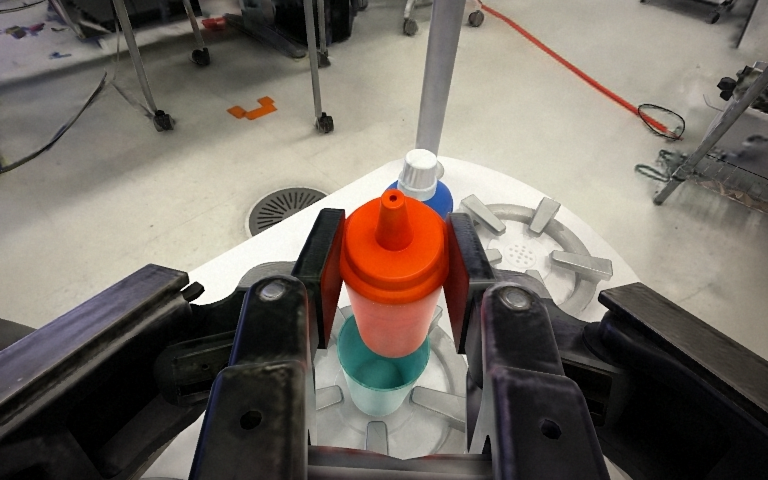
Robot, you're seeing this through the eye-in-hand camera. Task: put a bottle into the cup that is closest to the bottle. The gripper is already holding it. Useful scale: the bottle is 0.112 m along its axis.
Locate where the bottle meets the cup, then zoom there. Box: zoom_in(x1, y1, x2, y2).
zoom_in(190, 70, 590, 470)
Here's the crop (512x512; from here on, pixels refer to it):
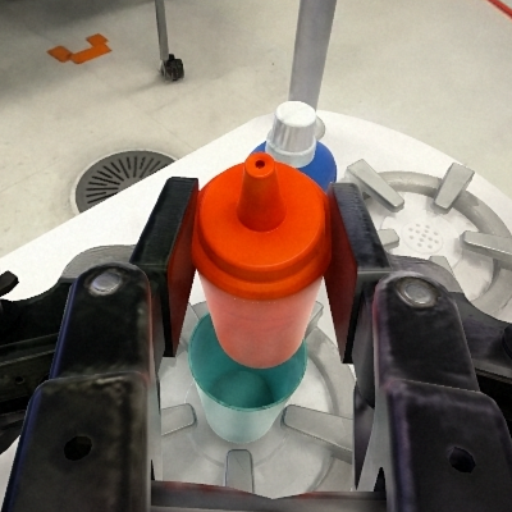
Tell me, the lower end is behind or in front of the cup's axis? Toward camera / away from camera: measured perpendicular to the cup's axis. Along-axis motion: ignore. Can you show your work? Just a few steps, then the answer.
Lower end at (260, 322), cup at (248, 349)
Gap along the axis ≈ 15.5 mm
Pushed straight in, it lands at (257, 340)
Its miss has a component of 10.9 px away from the viewer
Scale that way ≈ 2.28 px/mm
Offset = 10.9 / 2.28 = 4.8 mm
Answer: Behind
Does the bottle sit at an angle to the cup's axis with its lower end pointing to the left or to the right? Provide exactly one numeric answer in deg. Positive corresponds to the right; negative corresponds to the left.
2
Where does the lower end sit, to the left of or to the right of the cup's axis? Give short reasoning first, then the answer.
Lower end at (260, 322), cup at (248, 349)
Gap along the axis ≈ 15.5 mm
Pushed straight in, it lands at (257, 340)
Its miss has a component of 8.0 px to the right
Scale that way ≈ 2.43 px/mm
Offset = 8.0 / 2.43 = 3.3 mm
Answer: Right
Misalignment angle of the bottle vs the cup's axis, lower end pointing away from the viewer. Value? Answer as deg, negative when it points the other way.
13
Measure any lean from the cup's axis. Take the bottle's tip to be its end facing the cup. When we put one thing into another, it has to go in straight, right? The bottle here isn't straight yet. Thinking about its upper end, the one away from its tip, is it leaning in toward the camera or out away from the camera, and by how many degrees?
In toward the camera, 13 degrees.
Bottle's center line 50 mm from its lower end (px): (260, 278)
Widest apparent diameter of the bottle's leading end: 90 px
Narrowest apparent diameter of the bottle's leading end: 88 px
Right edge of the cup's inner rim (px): (304, 358)
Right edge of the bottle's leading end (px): (305, 329)
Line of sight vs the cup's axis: 25°
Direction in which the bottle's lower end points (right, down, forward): [0.02, 0.46, 0.89]
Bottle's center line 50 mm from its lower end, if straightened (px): (272, 246)
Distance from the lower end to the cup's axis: 5.8 mm
